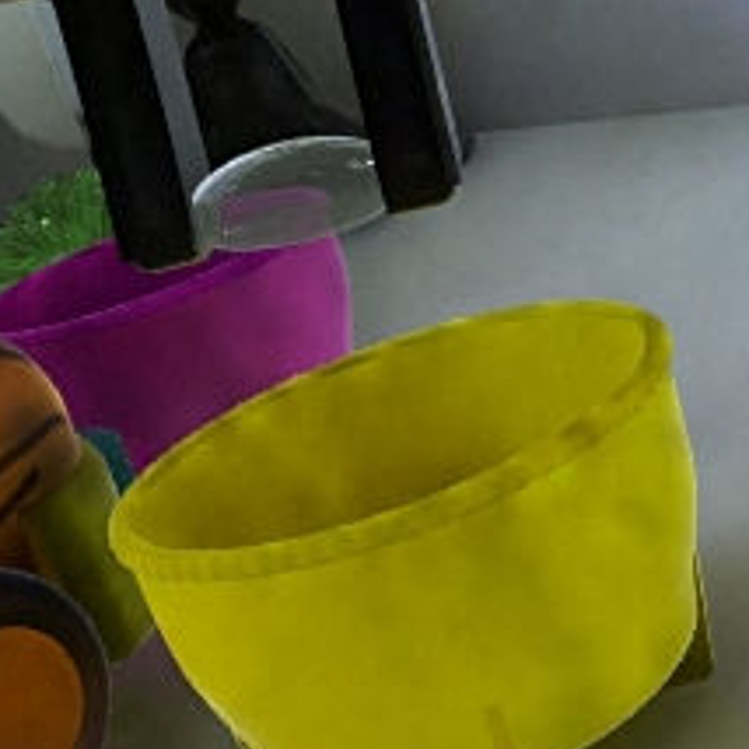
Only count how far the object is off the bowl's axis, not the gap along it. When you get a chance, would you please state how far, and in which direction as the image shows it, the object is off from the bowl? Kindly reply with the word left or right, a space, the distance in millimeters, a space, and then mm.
left 1.3 mm
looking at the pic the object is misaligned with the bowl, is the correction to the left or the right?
to the right
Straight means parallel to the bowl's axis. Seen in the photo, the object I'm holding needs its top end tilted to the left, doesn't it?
Yes
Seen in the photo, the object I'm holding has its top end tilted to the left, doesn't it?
No
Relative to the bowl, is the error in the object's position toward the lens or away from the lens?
Toward the lens
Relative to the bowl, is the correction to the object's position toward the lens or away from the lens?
Away from the lens
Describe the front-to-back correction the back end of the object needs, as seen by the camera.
Leaning toward the camera
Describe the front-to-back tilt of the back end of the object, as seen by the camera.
Leaning away from the camera
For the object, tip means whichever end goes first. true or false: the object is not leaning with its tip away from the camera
true
